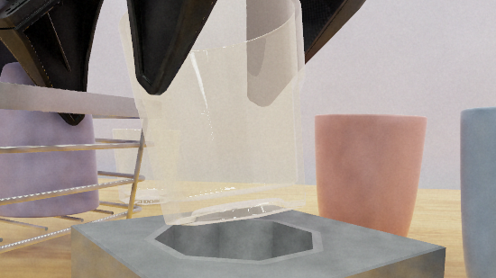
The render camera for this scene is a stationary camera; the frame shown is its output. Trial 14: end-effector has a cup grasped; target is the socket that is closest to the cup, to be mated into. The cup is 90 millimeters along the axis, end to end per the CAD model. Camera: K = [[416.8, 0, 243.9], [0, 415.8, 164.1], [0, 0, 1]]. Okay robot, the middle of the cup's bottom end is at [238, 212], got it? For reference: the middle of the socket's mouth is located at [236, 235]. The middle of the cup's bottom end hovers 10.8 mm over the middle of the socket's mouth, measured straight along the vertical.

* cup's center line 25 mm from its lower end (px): [230, 159]
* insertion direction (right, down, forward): [-0.03, 1.00, 0.08]
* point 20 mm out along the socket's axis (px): [237, 193]
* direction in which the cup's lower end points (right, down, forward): [0.14, 0.99, -0.02]
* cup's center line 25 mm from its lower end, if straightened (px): [240, 159]
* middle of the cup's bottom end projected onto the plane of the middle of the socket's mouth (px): [238, 235]
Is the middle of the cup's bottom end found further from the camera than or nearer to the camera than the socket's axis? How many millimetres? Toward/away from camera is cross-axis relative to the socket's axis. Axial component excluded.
0.0 mm
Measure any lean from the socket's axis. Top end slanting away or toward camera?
away
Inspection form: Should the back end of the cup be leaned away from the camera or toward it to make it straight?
The back end should be leaned 6° toward the camera.
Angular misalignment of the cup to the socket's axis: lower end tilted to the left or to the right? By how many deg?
10° right
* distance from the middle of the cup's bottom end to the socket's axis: 0.6 mm
